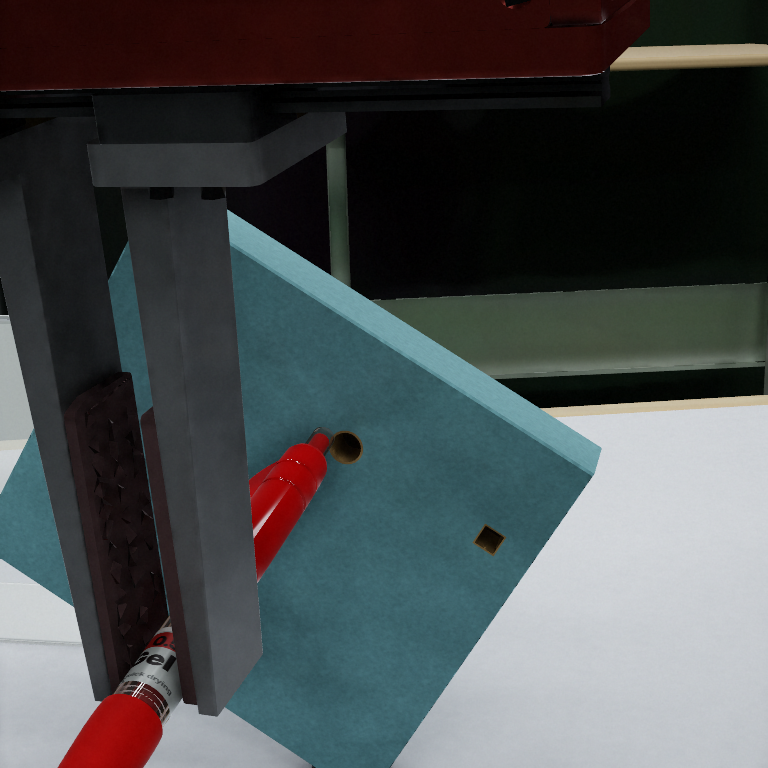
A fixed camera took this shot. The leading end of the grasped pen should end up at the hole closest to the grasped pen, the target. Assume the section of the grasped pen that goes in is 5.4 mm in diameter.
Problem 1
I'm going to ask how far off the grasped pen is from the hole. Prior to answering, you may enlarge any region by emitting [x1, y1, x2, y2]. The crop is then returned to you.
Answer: [270, 380, 390, 500]
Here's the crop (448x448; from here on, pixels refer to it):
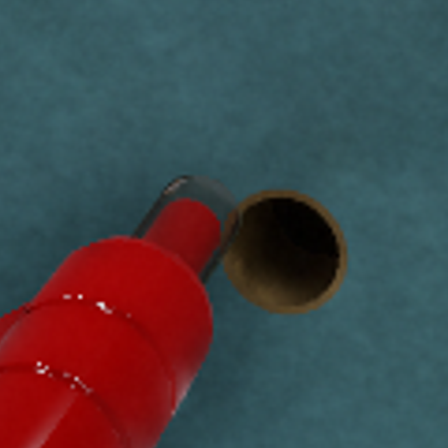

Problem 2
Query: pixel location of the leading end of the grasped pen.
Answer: (207, 202)

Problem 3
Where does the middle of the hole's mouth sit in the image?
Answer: (283, 252)

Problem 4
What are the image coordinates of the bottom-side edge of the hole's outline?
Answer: (284, 306)

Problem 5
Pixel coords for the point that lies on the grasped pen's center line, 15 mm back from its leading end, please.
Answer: (120, 330)

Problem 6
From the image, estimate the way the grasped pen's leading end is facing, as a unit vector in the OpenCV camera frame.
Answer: [0.30, -0.47, 0.83]

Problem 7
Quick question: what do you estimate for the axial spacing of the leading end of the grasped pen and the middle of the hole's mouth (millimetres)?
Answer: 2

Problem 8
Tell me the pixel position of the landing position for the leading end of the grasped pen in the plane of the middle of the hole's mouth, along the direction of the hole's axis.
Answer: (214, 195)

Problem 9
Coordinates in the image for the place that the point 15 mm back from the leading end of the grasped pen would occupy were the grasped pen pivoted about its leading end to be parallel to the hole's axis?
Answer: (135, 280)

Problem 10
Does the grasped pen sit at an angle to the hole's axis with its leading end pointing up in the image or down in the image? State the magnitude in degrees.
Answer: 12.8 degrees up

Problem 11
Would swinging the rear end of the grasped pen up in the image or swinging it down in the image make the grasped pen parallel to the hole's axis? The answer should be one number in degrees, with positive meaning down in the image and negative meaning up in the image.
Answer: -12.8

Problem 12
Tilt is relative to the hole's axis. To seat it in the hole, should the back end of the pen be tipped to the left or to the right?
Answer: right

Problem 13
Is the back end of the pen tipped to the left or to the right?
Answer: left

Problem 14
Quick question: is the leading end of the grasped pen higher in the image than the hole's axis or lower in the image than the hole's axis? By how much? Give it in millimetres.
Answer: 3 mm higher

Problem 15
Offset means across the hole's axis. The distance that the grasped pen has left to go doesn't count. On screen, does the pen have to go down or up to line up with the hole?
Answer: Down
